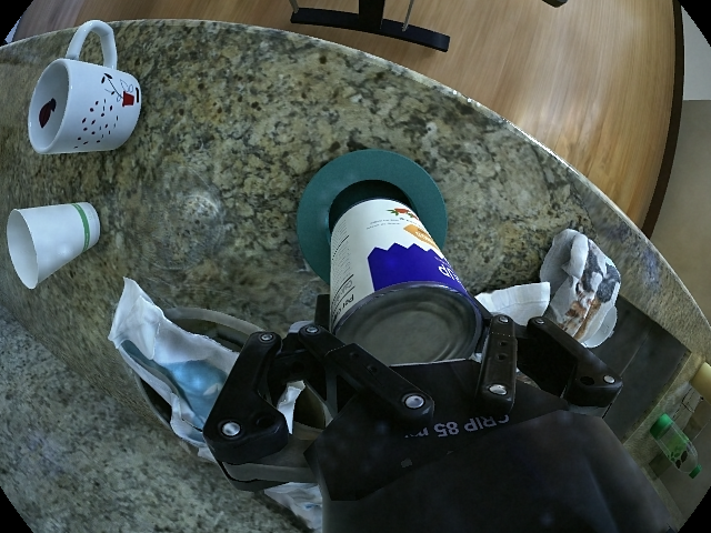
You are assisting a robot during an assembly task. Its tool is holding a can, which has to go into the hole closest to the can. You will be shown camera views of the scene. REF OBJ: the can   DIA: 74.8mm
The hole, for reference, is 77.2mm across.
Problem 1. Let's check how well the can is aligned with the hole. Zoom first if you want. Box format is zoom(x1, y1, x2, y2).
zoom(300, 40, 600, 340)
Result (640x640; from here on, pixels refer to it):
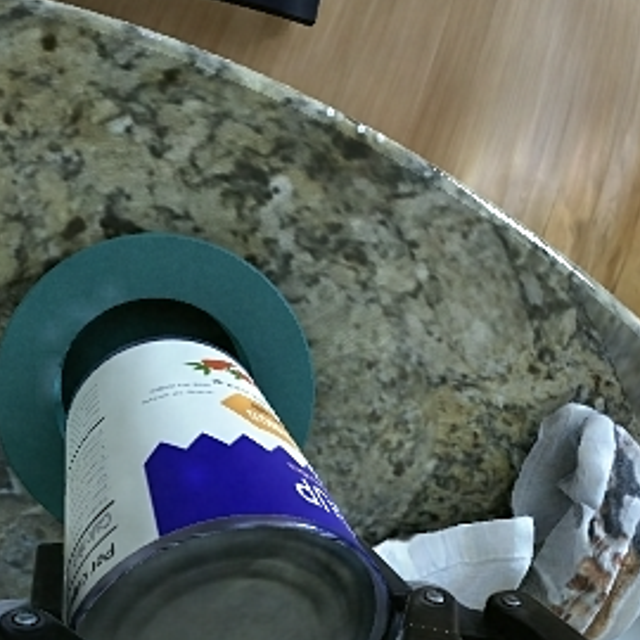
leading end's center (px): (166, 432)
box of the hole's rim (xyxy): [54, 297, 255, 494]
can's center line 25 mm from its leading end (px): (176, 465)
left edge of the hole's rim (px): (53, 399)
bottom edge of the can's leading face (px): (161, 516)
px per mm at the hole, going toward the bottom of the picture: 2.6
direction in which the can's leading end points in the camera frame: [-0.07, -0.52, 0.85]

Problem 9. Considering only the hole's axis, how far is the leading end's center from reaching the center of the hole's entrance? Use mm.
Can't tell exactly from nearly end-on: about 1 to 25 mm. A side view would help.
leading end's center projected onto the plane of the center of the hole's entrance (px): (164, 425)
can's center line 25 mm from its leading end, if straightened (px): (170, 451)
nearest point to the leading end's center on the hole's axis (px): (156, 405)

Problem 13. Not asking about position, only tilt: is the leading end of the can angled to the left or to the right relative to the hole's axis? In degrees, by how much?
left, 5°

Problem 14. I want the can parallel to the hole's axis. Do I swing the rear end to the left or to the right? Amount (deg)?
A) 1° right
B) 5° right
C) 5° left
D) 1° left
C

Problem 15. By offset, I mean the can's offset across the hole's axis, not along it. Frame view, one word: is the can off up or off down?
down

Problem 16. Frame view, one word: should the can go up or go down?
up

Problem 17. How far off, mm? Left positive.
-3.7 mm

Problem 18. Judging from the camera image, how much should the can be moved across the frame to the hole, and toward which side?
3.7 mm toward the left

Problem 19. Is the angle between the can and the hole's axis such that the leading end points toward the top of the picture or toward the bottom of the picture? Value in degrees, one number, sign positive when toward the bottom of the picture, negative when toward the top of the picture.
-12

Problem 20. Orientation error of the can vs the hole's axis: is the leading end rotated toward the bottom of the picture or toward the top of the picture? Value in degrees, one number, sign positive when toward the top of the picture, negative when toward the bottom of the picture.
12
